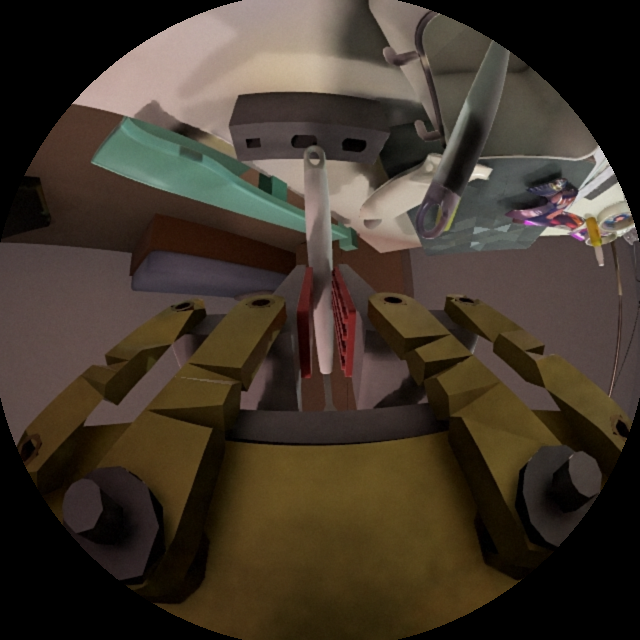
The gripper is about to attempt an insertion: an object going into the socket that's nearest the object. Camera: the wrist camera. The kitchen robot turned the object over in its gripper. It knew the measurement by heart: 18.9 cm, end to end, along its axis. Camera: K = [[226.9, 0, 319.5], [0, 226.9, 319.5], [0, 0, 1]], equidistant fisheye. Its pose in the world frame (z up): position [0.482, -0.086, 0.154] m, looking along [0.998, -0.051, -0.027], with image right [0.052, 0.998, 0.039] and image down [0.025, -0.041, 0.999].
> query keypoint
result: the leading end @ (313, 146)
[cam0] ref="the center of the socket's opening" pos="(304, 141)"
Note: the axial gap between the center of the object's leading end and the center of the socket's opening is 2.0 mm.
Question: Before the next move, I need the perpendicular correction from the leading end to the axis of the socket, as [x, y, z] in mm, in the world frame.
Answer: [-3.9, -5.6, 0.0]

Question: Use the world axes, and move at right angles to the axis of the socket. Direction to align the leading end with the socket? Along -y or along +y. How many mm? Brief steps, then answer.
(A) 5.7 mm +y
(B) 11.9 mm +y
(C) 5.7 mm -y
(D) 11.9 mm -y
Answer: Move right ≈ -5.9 mm, along [0.07, 1.00, 0.00]
Move to the far side ≈ -3.5 mm, along [1.00, -0.07, 0.00]
y: -5.9 × 1.0 + -3.5 × -0.07 = -5.7 mm
=> C

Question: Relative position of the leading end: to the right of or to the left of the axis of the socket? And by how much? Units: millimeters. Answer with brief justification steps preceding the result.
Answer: Leading end at (313, 146), socket at (304, 141)
Gap along the axis ≈ 2.0 mm
Pushed straight in, it lands at (313, 145)
Its miss has a component of 9.3 px right
Scale that way ≈ 1.58 px/mm
Offset = 9.3 / 1.58 = 5.9 mm
=> 5.9 mm right

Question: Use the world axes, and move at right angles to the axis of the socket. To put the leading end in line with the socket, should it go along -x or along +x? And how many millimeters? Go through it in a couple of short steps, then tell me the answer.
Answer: Move right ≈ -5.9 mm, along [0.07, 1.00, 0.00]
Move to the far side ≈ -3.5 mm, along [1.00, -0.07, 0.00]
x: -5.9 × 0.07 + -3.5 × 1.0 = -3.9 mm
=> 3.9 mm -x

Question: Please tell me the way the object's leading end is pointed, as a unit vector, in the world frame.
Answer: [-0.01, -0.01, -1.00]

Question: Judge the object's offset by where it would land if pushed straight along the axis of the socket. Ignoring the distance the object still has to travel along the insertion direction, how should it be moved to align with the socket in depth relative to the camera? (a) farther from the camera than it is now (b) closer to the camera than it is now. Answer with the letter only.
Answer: b

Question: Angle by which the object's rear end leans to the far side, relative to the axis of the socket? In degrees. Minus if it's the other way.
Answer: 1

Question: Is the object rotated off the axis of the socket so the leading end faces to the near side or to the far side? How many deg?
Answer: 1 deg to the near side

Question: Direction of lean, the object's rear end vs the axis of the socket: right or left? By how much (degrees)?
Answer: 1 deg right
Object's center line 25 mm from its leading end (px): (315, 175)
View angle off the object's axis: 45 deg
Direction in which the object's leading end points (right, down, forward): [-0.05, -1.00, 0.02]
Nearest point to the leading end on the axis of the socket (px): (304, 143)
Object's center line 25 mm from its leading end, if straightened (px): (314, 175)
